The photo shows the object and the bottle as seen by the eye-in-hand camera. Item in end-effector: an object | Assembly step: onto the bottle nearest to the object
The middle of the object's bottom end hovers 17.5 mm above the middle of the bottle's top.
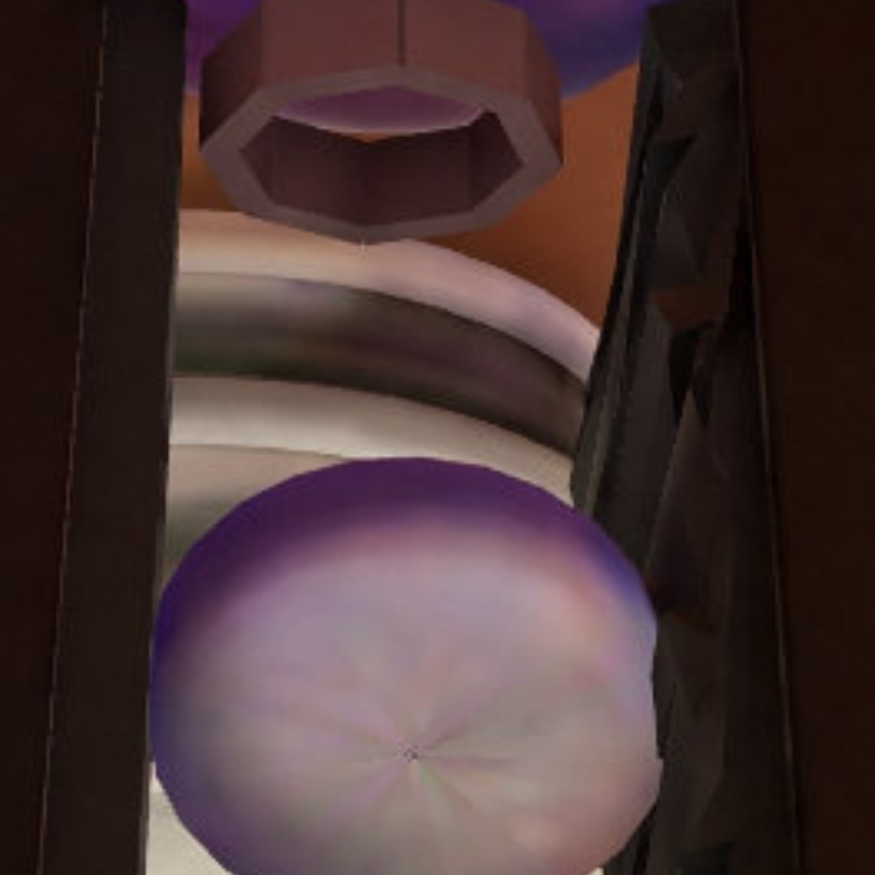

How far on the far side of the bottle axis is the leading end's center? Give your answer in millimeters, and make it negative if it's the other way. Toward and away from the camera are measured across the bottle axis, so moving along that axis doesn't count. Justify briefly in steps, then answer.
Leading end at (406, 634), bottle at (380, 158)
Gap along the axis ≈ 17.5 mm
Pushed straight on, it lands at (406, 202)
Its miss has a component of 44.1 px further from the camera
Scale that way ≈ 13.09 px/mm
Offset = 44.1 / 13.09 = 3.4 mm
Final answer: 3.4

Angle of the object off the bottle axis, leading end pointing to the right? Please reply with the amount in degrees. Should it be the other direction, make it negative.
-1

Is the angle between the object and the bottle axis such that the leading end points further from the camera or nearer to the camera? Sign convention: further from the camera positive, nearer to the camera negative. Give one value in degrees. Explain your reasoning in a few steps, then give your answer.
If it were straight, the object would be seen about 67° from end-on
It's seen about 35° from end-on
Its rear end leans 67 - 35 = 32° nearer to the camera, so its leading end points further from the camera
Final answer: 32
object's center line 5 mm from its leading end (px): (410, 718)
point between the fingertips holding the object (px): (400, 205)
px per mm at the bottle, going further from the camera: 13.4
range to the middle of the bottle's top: 14.0 cm
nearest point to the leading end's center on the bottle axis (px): (379, 596)
